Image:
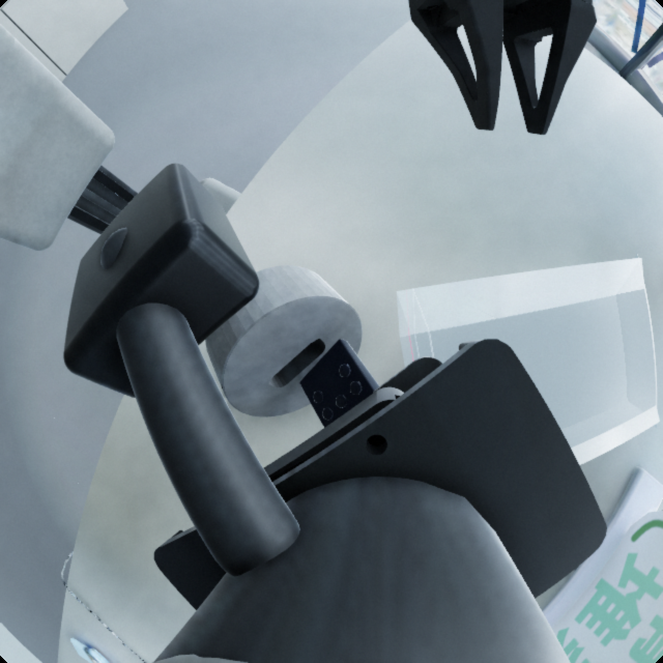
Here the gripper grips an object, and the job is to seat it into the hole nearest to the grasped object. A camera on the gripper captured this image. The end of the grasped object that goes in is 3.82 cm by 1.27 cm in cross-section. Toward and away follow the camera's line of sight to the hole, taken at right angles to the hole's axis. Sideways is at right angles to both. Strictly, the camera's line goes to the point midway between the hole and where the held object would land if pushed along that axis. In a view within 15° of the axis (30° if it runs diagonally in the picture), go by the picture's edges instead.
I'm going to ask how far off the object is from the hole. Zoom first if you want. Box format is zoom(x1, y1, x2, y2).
zoom(250, 280, 400, 430)
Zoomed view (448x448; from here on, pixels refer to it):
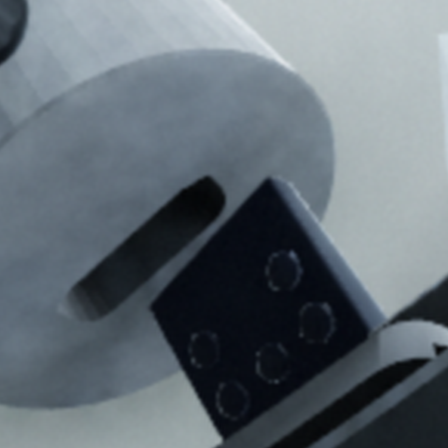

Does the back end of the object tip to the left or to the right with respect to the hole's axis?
Left

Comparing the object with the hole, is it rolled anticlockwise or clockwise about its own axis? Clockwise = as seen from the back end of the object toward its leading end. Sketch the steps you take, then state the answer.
Across its leading end, its midline runs from (161, 305) to (282, 175)
Matched to the hole, that would run from (138, 300) to (301, 184)
So it's rolled about 23° anticlockwise
Answer: Anticlockwise

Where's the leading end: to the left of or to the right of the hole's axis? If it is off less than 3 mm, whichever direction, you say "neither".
Right

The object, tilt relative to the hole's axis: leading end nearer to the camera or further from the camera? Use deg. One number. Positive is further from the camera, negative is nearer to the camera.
-10

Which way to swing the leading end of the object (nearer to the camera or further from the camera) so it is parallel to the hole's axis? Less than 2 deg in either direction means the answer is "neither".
Further

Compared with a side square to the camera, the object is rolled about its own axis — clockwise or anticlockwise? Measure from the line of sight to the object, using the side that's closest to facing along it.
Anticlockwise

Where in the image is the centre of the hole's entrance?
(144, 253)

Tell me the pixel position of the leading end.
(218, 243)

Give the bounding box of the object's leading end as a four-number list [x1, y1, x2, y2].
[146, 175, 287, 305]

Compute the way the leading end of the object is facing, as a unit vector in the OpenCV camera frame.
[-0.48, -0.73, 0.49]

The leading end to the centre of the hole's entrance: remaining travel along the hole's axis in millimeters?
9.4 mm

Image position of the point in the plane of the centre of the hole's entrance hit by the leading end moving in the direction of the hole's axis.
(194, 212)
